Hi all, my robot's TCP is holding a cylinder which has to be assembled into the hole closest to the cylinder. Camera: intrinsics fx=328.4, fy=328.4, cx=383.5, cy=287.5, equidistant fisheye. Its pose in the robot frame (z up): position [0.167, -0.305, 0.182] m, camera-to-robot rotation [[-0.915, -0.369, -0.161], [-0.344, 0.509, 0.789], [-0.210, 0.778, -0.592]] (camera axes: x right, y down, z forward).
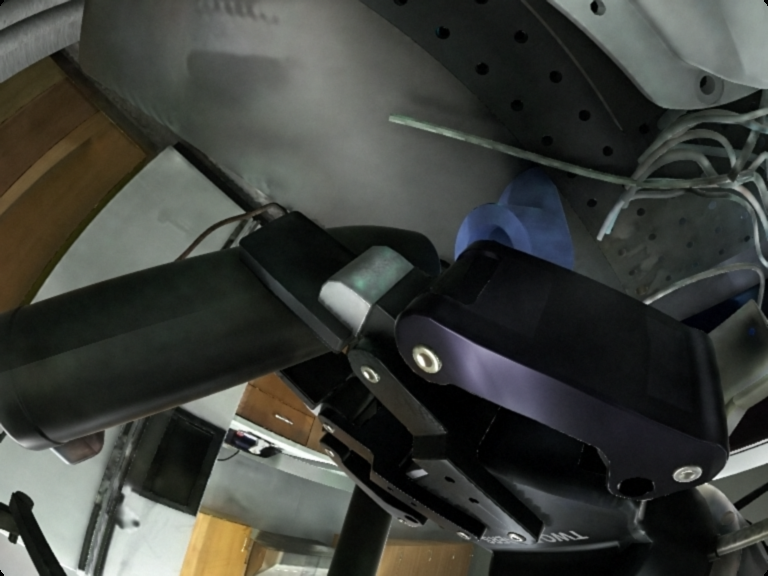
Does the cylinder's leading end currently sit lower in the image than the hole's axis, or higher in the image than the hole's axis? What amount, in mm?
Higher, 0.1 mm

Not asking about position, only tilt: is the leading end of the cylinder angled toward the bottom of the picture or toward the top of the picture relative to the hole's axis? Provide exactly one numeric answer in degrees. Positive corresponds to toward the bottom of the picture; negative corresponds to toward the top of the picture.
-9.0

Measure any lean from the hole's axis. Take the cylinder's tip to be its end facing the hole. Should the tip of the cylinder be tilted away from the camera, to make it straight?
No

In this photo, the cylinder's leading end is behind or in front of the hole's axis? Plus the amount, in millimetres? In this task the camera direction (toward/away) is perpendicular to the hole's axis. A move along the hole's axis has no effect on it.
Behind, 0.4 mm
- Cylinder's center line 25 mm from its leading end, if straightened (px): (361,266)

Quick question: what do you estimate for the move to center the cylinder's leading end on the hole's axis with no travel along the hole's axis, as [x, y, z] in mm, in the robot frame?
[-0.2, -0.2, 0.2]
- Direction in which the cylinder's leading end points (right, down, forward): [0.80, -0.25, 0.54]
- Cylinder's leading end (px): (420,262)
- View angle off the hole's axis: 44.7°
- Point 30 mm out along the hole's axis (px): (436,261)

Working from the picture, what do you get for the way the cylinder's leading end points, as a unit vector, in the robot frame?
[-0.73, 0.03, -0.69]
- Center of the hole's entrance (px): (488,258)
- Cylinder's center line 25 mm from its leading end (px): (367,277)
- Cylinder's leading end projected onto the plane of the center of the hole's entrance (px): (488,258)
